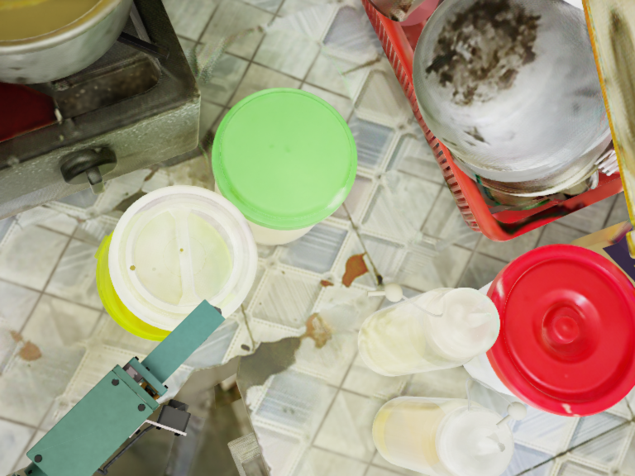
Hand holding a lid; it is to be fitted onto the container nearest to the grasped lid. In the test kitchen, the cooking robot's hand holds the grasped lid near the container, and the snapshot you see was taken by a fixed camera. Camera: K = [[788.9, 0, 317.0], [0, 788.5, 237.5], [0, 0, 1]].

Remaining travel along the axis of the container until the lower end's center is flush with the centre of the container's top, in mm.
Can't tell exactly when looking along the axis: probably 0 to 72 mm. A look from the side would settle it.

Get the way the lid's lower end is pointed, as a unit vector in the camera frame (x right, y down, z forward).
[-0.24, 0.24, 0.94]

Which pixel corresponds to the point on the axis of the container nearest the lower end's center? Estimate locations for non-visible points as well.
(164,268)

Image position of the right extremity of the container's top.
(232,274)

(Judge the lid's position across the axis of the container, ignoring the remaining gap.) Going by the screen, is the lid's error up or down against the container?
The error is up on the screen.

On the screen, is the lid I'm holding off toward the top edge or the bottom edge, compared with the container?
top

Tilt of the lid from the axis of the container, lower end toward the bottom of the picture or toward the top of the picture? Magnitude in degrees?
down, 3.8 deg

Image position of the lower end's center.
(183,259)

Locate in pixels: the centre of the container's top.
(165,272)

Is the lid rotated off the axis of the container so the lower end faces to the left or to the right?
left

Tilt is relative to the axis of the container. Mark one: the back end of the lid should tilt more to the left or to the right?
left

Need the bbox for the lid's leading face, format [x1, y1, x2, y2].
[108, 190, 255, 332]

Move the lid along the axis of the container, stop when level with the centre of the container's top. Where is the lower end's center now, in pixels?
(183,264)
